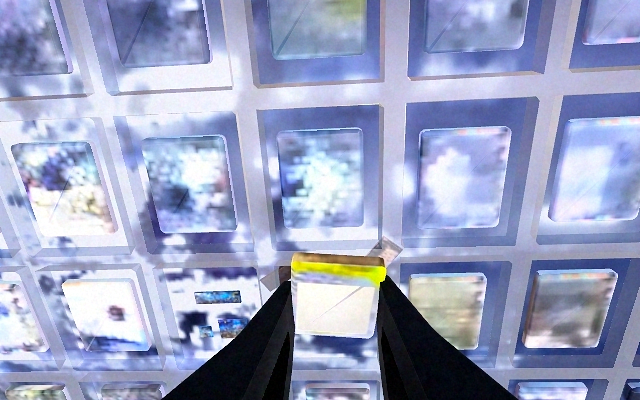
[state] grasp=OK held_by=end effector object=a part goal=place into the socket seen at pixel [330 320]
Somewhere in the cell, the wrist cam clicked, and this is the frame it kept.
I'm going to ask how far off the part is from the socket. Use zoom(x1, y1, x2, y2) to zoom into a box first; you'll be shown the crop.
zoom(130, 50, 480, 400)
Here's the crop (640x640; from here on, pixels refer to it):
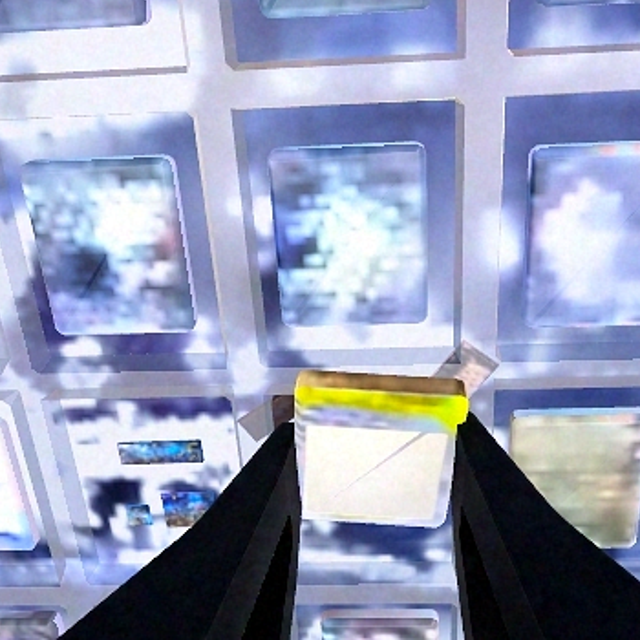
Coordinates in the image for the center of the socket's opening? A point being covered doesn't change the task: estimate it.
(366, 494)
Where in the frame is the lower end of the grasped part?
(375, 441)
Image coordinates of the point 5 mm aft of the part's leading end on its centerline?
(375, 465)
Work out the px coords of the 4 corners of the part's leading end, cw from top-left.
(297, 365), (467, 375), (441, 505), (298, 495)
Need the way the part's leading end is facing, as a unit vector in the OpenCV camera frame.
[0.04, -0.57, 0.82]
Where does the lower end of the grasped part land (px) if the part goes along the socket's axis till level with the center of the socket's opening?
(375, 402)
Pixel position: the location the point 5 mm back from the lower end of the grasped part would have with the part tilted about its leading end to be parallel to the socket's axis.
(375, 459)
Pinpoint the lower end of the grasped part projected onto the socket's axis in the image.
(365, 538)
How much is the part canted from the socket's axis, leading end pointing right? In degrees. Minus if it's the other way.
0
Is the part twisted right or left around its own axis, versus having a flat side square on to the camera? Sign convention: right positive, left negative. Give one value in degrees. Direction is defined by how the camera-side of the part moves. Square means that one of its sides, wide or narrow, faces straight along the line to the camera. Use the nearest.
3
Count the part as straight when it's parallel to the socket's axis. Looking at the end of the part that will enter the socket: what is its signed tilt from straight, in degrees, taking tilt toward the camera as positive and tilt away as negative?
13°
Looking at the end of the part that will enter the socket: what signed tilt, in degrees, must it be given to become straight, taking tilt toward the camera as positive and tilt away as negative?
-13°
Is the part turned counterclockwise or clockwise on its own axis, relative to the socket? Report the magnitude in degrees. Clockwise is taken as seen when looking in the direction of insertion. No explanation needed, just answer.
clockwise, 6 degrees
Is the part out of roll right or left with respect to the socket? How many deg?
right, 6 degrees
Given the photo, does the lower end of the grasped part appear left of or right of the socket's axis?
right
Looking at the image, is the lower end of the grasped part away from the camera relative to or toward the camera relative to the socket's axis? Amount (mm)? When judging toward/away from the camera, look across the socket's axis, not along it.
toward, 21 mm
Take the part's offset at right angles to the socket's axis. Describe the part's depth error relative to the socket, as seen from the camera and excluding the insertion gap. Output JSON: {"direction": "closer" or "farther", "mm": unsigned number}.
{"direction": "closer", "mm": 21}
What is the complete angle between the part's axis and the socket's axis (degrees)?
13 degrees
